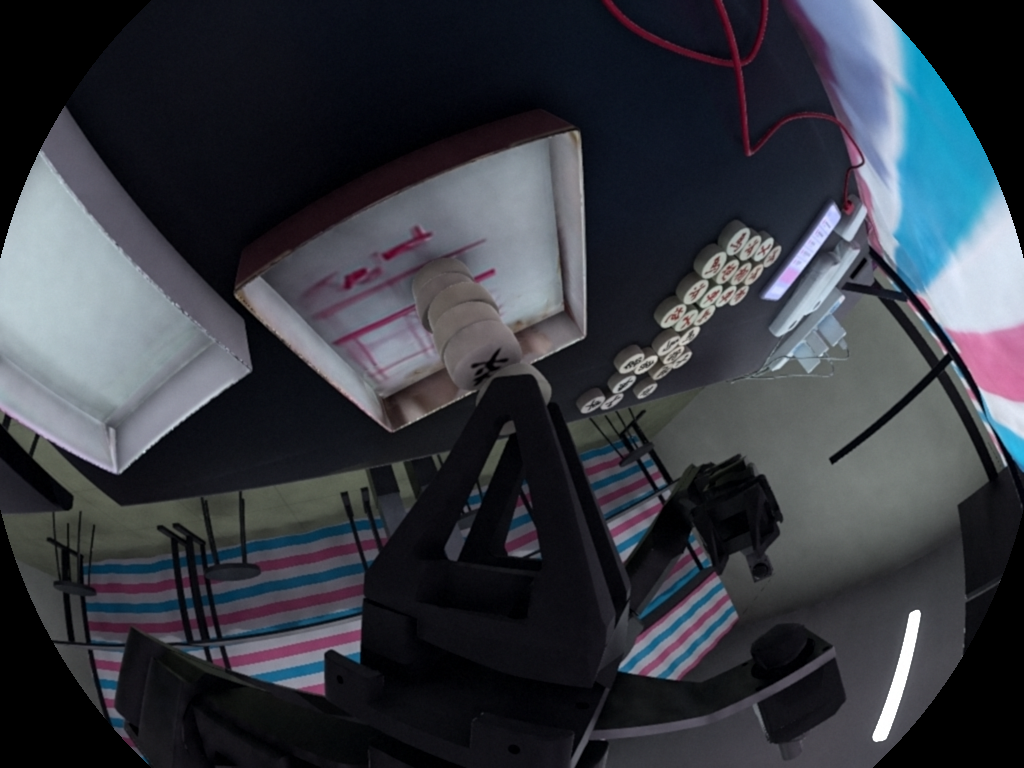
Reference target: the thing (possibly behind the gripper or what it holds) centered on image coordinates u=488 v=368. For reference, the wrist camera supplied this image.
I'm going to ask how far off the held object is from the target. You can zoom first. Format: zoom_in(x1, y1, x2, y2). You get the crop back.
zoom_in(390, 310, 550, 470)
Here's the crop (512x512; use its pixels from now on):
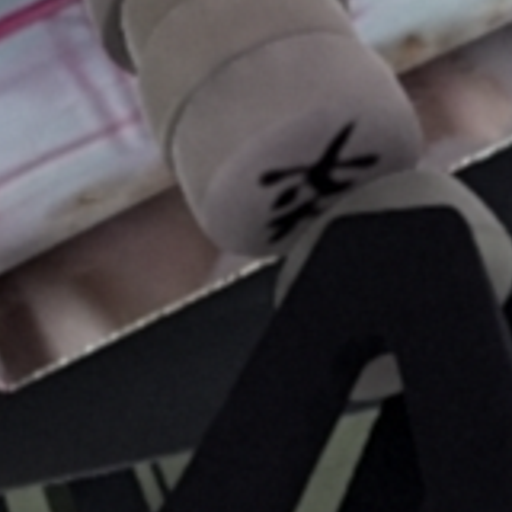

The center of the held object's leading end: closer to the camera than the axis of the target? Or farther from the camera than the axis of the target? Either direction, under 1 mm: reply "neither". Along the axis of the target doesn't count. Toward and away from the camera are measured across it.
Farther

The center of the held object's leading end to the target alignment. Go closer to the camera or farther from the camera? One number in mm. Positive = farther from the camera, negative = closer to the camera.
-11.0
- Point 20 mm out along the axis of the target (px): (392, 336)
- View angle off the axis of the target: 57°
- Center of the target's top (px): (316, 186)
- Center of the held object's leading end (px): (372, 257)

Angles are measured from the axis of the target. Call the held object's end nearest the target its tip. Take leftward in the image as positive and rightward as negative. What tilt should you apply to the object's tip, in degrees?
-10°

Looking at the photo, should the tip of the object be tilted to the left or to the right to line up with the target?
To the right.
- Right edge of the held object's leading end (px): (464, 191)
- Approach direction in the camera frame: [-0.41, -0.77, 0.48]
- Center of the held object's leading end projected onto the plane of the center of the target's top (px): (355, 224)
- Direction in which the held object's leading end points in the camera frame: [-0.54, -0.64, 0.54]

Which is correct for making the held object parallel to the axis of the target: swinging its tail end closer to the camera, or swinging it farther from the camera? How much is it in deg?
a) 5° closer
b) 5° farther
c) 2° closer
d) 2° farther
b
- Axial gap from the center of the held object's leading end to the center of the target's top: 4.9 mm
